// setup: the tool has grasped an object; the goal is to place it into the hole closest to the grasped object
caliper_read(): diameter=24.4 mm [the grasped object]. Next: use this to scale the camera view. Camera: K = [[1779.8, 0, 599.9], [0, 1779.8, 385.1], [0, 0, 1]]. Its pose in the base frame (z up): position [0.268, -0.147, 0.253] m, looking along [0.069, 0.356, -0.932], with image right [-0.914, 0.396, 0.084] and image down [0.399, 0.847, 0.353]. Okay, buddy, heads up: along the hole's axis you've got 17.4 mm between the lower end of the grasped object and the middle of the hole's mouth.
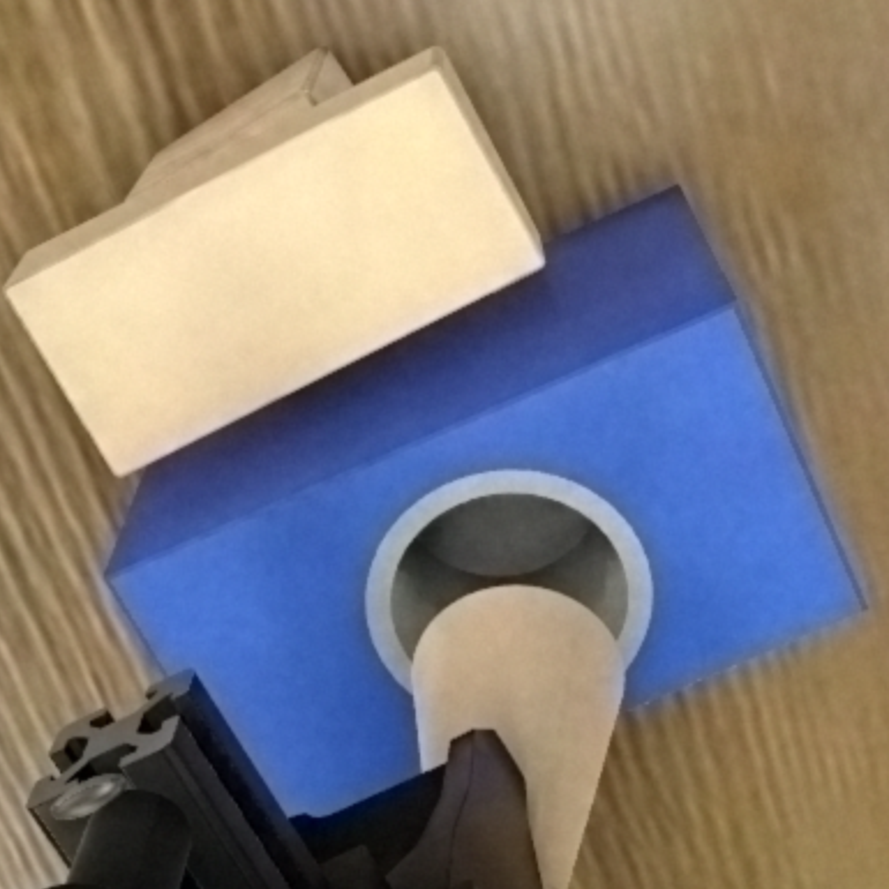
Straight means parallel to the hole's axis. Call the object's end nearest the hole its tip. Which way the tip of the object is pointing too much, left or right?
It points too much to the right.

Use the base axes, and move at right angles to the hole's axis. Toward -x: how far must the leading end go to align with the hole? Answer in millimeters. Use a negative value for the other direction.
0

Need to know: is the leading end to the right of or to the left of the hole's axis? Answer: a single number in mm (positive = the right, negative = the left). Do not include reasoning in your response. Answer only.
0

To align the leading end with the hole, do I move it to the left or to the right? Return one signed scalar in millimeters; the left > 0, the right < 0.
0

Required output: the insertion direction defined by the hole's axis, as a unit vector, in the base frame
[0.00, 0.00, -1.00]

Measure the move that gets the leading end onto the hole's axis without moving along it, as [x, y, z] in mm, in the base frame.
[0.2, -0.4, 0.0]

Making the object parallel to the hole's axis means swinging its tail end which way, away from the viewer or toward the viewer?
Toward

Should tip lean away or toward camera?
away

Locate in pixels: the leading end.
(518, 674)

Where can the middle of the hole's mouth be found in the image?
(510, 601)

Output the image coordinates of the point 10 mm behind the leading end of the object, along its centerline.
(514, 725)

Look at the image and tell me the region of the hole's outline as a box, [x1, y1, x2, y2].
[390, 493, 628, 705]

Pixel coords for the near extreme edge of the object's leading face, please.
(510, 582)

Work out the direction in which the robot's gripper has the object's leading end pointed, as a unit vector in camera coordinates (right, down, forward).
[0.00, -0.41, 0.91]

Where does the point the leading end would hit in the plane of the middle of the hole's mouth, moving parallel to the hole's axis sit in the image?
(512, 604)

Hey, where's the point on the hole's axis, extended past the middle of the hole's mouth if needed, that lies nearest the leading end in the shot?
(515, 672)

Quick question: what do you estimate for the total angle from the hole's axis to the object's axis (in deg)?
6
